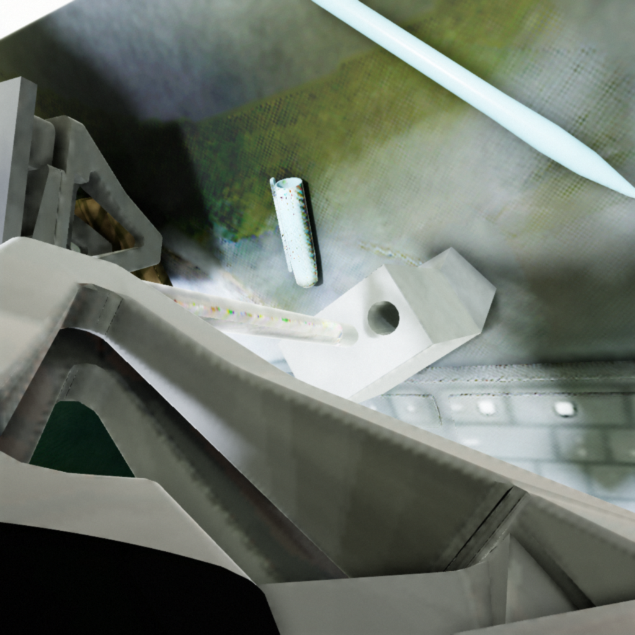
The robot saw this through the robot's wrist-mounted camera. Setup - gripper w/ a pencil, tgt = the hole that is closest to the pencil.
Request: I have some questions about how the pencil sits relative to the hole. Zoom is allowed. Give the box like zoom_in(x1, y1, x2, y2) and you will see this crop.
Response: zoom_in(290, 250, 430, 390)
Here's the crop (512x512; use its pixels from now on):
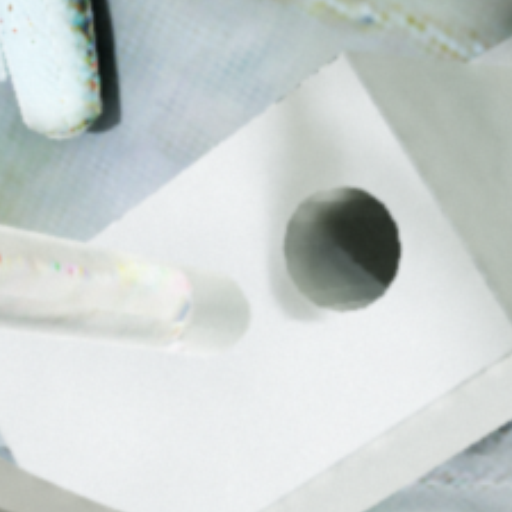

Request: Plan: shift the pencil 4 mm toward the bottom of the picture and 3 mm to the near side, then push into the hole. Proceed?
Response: Not yet. That move goes the wrong way. Swing the pencil's rear end 8° toward the bottom of the picture and 3° to the far side, pivoting on its leading end. Move the pencil 4 mm toward the top of the picture and 3 mm to the near side. Then push it straight in.
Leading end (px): (223, 316)
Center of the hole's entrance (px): (341, 248)
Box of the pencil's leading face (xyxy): [191, 280, 257, 352]
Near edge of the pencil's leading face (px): (257, 312)
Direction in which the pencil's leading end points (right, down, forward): [0.46, 0.10, 0.88]
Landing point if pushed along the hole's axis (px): (313, 302)
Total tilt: 8°
